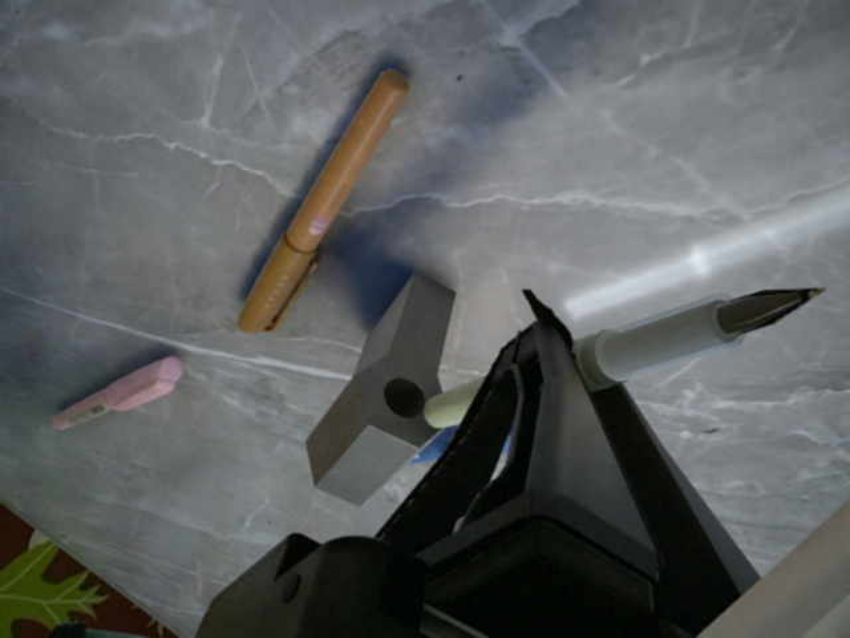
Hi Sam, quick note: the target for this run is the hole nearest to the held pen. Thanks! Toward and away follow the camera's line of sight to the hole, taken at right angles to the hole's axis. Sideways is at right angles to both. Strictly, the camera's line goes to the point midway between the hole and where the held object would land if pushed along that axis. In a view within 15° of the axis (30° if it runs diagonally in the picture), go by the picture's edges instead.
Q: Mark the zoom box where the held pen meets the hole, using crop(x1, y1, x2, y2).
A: crop(330, 330, 520, 520)
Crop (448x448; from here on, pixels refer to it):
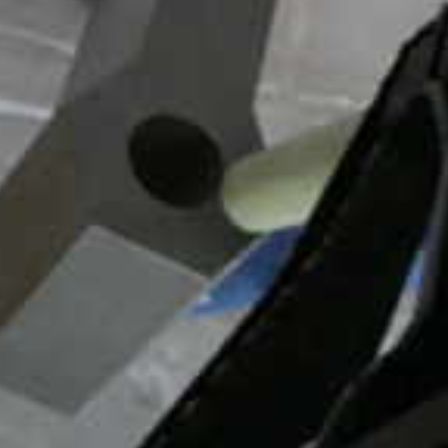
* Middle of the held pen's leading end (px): (248, 196)
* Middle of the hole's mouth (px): (176, 160)
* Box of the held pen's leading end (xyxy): [216, 161, 280, 232]
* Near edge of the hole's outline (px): (146, 191)
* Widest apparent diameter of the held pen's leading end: 72 px
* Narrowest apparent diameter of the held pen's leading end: 62 px
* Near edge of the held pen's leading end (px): (225, 219)
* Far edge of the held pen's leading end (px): (271, 174)
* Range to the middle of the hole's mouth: 21.9 cm
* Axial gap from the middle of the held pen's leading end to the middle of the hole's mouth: 5.0 mm
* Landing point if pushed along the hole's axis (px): (231, 214)

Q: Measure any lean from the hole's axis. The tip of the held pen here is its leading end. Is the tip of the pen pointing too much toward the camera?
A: No

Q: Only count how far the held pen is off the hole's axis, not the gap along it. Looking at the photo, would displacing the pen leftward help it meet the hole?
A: Yes

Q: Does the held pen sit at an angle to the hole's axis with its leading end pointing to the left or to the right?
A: Left

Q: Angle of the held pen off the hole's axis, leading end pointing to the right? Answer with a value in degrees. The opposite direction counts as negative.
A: -12
